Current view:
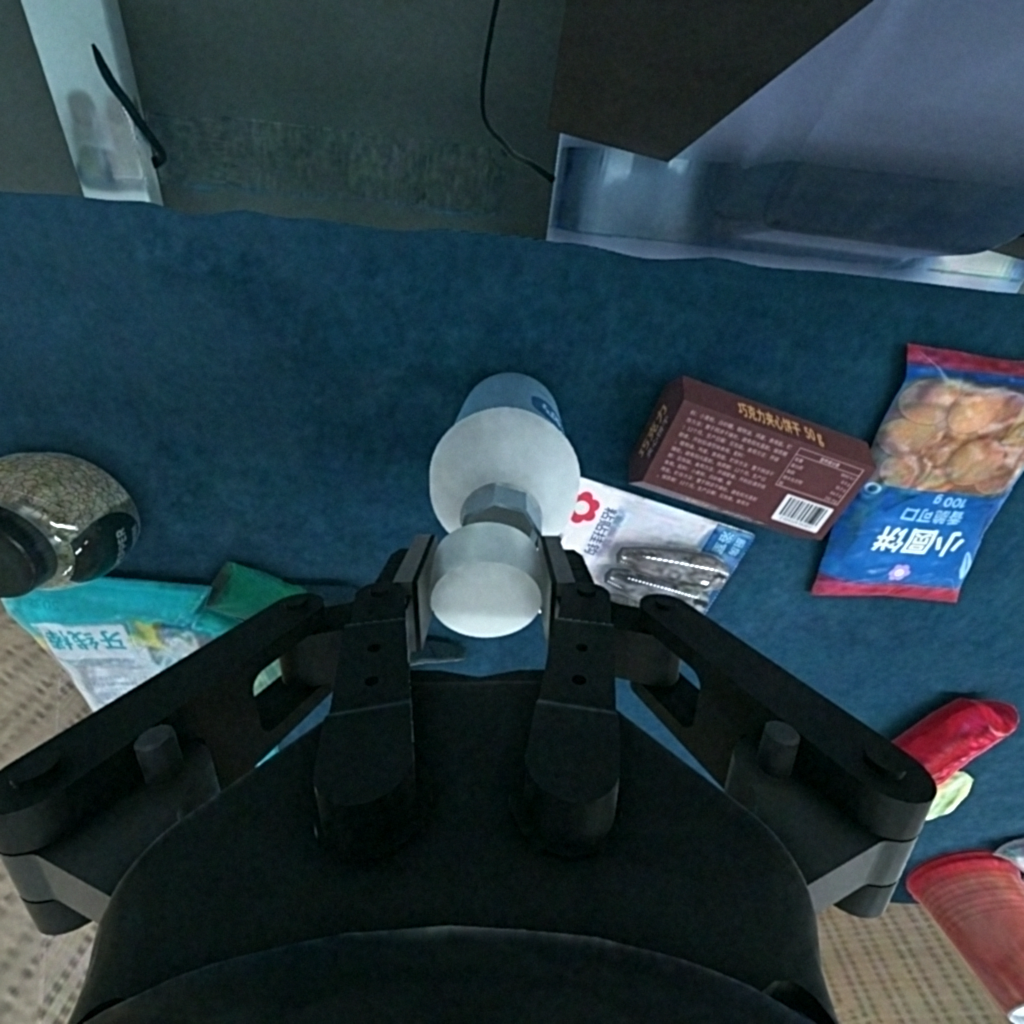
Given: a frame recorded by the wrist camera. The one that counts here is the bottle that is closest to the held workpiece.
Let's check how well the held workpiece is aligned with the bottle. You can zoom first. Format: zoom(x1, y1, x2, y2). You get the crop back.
zoom(430, 470, 620, 660)
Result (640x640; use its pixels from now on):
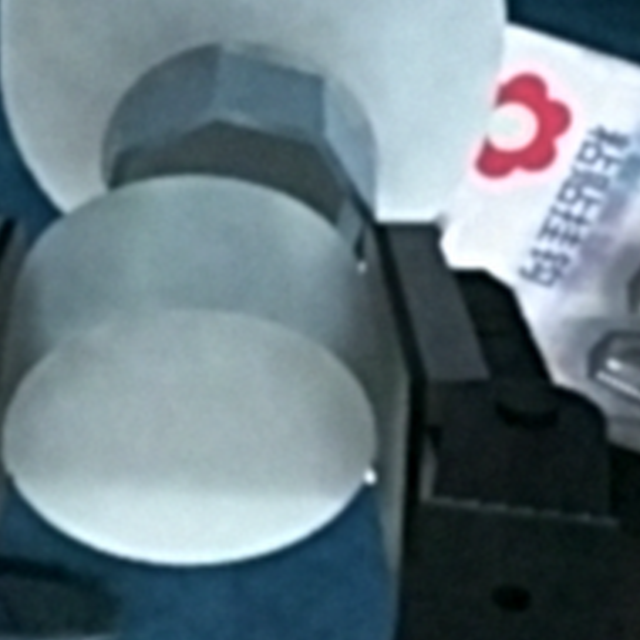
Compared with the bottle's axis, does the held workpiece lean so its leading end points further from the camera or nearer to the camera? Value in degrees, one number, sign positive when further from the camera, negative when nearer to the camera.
-8.3
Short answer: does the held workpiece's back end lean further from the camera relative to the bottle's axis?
Yes
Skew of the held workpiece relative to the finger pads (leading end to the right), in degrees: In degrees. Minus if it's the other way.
-1.0
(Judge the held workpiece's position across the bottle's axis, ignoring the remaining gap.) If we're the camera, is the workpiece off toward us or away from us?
away from us
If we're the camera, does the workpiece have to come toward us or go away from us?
toward us
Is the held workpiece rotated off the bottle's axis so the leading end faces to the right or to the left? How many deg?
Left, 4.4 degrees
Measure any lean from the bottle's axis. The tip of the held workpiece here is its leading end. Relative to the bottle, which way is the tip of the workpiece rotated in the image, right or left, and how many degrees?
Left, 4.4 degrees
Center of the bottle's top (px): (232, 234)
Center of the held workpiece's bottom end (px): (192, 316)
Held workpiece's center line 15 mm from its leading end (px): (191, 427)
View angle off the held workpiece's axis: 43.2 degrees
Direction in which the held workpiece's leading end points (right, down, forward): [-0.04, -0.60, 0.80]
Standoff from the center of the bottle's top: 10.4 mm
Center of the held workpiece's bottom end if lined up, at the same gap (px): (227, 288)
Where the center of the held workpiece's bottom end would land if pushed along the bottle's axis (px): (199, 261)
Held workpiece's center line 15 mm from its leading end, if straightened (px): (180, 408)
